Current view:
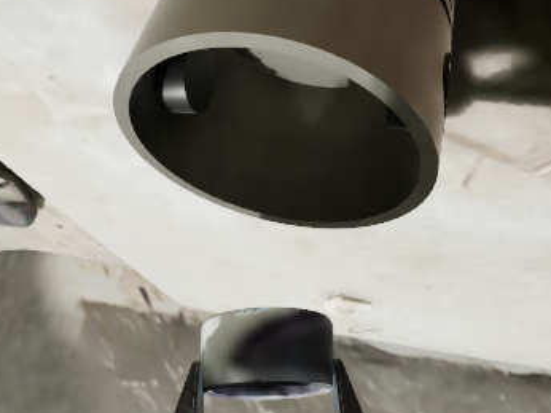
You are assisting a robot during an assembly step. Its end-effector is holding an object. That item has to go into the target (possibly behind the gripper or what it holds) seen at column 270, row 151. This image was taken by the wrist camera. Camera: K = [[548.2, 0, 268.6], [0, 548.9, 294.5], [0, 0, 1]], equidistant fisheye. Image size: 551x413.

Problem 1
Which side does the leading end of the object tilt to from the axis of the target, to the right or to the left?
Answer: Left
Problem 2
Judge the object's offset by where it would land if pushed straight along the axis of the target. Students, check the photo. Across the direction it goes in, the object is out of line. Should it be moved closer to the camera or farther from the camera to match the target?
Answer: Closer
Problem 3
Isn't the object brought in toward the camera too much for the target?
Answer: No
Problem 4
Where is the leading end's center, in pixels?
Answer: (267, 323)
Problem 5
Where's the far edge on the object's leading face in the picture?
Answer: (261, 337)
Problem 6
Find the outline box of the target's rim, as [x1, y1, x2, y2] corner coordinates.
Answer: [128, 46, 421, 222]
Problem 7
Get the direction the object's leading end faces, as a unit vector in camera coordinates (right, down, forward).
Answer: [-0.02, -0.96, 0.29]
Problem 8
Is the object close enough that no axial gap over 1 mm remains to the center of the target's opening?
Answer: No
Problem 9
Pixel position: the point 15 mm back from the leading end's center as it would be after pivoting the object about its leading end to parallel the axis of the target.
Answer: (250, 387)
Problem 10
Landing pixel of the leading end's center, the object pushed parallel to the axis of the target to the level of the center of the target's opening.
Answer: (290, 232)
